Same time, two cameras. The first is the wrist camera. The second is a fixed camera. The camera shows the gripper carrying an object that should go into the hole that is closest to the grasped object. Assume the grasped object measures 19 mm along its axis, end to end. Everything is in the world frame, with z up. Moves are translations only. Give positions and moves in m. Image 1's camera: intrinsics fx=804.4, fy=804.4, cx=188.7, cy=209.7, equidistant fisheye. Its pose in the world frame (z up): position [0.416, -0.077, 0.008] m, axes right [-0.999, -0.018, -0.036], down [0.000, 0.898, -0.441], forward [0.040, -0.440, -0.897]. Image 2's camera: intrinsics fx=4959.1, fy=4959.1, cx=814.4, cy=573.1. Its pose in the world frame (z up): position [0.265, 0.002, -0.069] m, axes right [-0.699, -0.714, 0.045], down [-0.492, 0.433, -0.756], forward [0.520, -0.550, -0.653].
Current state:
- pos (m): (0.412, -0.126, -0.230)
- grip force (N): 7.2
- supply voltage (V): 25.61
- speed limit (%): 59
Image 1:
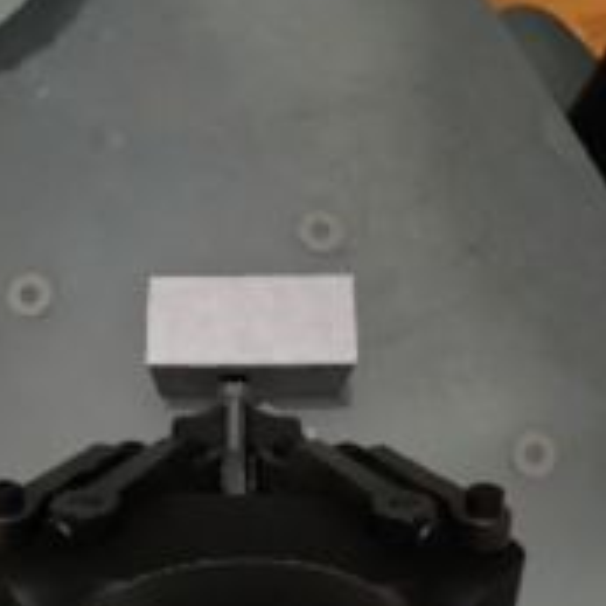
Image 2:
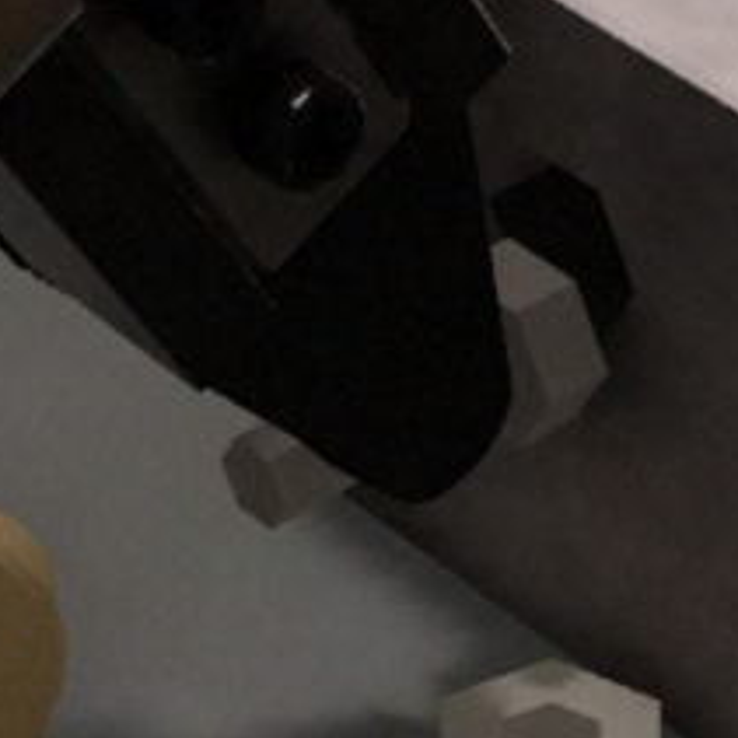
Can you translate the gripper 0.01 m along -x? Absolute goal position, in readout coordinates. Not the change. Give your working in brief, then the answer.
Now at (0.412, -0.126, -0.230)
Move by (-0.010, 0.000, 0.000)
x: 0.412 - 0.010 = 0.402
y: -0.126 + 0.000 = -0.126
z: -0.230 + 0.000 = -0.230
Final answer: (0.402, -0.126, -0.230)
